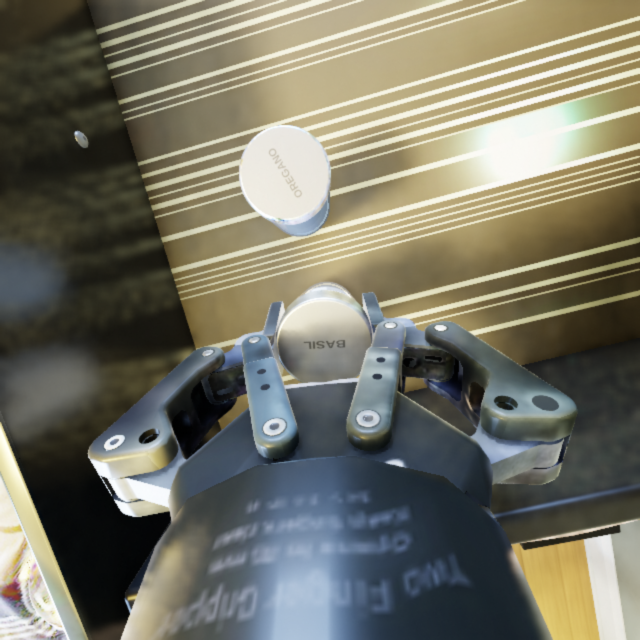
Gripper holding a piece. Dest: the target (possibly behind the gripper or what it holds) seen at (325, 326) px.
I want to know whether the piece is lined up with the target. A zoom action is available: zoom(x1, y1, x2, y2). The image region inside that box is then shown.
zoom(230, 260, 400, 430)
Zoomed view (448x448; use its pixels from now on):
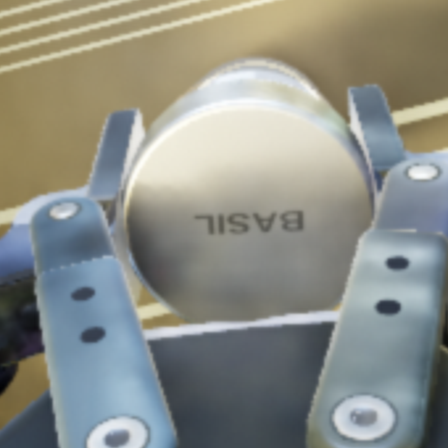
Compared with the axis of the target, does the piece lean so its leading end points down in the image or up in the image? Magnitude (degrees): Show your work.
Leading end at (250, 194)
10 mm back along its center line: (249, 216)
If it were straight, that would be at (249, 205)
The difference has a component of 11.8 px down in the image
At about 5.68 px/mm, that's 11.8 / 5.68 = 2.1 mm
Its back end leans asin(2.1 / 10) = 12° that way, so its leading end points up in the image
Final answer: 12° up
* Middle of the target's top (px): (251, 175)
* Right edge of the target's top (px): (353, 175)
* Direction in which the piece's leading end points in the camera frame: [0.03, -0.35, 0.94]
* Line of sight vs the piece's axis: 23°
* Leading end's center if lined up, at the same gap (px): (249, 194)
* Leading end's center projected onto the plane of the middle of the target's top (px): (251, 175)
